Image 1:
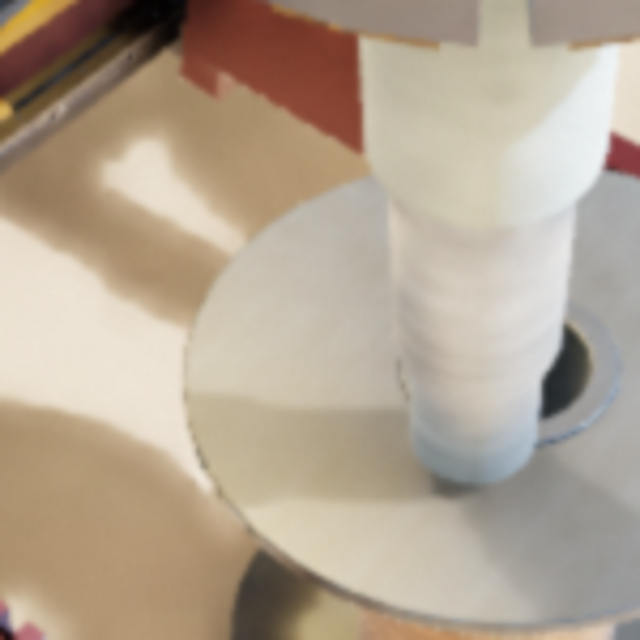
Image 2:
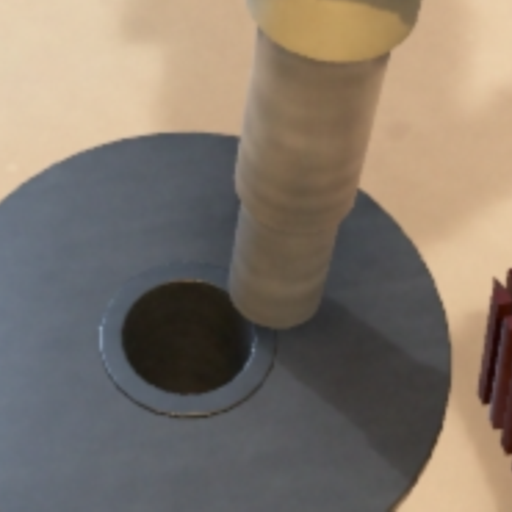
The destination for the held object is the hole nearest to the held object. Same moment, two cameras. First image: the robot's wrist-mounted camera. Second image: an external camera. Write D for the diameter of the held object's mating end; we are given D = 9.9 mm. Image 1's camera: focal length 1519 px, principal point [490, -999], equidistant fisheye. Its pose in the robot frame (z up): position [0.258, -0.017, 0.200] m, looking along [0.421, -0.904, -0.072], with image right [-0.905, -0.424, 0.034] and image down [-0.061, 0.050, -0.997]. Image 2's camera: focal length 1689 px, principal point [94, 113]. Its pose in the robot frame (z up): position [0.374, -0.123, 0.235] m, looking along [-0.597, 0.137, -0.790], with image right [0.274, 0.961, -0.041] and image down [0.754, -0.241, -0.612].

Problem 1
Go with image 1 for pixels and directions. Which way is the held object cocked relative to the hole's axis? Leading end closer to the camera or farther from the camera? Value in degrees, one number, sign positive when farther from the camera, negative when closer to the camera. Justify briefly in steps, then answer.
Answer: Leading end at [473, 440]
50 mm back along its center line: [487, 90]
If it were straight, that would be at [495, 44]
The difference has a component of 44.2 px closer to the camera
At about 10.58 px/mm, that's 44.2 / 10.58 = 4.2 mm
Its top leans asin(4.2 / 50) = 5° that way, so its leading end points farther from the camera
Answer: 5
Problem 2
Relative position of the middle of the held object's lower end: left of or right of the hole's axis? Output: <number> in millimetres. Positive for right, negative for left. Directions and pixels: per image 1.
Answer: -2.5
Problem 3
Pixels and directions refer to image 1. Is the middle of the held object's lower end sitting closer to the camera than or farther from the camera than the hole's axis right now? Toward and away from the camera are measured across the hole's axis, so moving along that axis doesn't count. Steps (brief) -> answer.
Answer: Image 1: leading end at [473, 440], hole at [509, 363]
Image 2: leading end at [274, 294], hole at [187, 336]
Let g be the gap along the axis, d the offset away from image 1's camera, and s the offset to the right in image 1
s ≈ -2.5 mm
In image 1 it looks -7.3 mm out along the axis: 0.57 g + 0.82 d + 0.01 s = -7.3
In image 2 it looks 4.6 mm out along the axis: 0.5 g - 0.56 d + 0.66 s = 4.6
Solving: g = 1.4 mm, d = -9.9 mm
Answer: Closer
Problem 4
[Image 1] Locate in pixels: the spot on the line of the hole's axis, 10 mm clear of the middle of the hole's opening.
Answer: [514, 301]
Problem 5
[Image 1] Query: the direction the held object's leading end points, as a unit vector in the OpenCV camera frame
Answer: [-0.02, 0.99, 0.15]
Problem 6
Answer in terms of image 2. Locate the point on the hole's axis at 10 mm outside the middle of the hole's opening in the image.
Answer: [188, 286]
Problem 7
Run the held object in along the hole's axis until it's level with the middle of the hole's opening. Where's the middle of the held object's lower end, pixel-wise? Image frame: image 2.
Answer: [273, 301]
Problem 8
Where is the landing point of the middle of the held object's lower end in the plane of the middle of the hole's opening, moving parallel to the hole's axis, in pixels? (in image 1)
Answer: [472, 448]
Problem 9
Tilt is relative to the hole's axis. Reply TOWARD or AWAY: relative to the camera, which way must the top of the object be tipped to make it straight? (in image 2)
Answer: TOWARD
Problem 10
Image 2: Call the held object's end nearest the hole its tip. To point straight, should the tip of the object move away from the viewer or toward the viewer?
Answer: away
